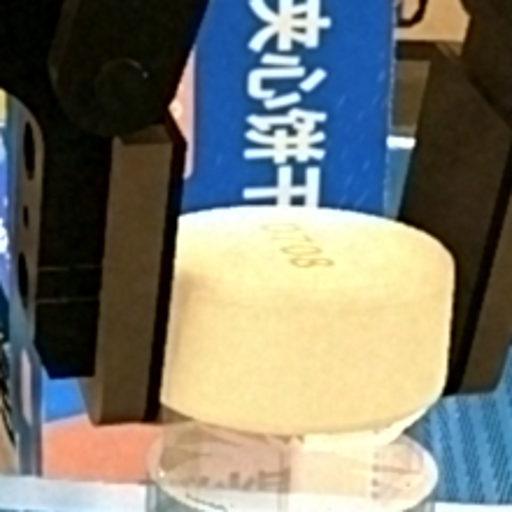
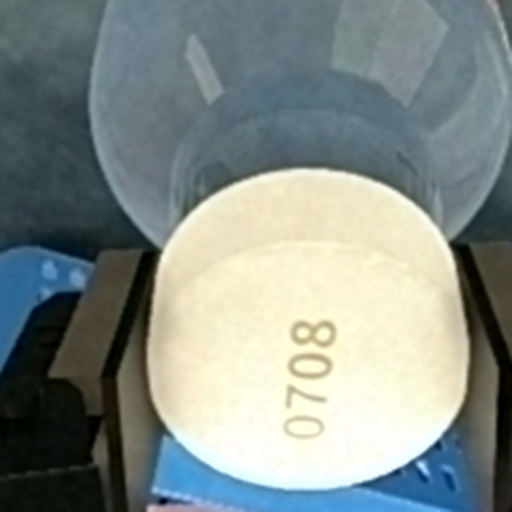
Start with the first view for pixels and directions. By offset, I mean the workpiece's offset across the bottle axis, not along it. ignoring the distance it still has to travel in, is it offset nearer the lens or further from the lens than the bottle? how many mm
further from the lens, 2 mm
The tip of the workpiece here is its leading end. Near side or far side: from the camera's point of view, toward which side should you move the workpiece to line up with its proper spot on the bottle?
Near side
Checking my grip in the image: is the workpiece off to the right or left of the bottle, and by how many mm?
Left, 1 mm
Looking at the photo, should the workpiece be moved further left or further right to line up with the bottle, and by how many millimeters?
Further right, 1 mm
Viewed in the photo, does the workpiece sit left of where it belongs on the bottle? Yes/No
Yes
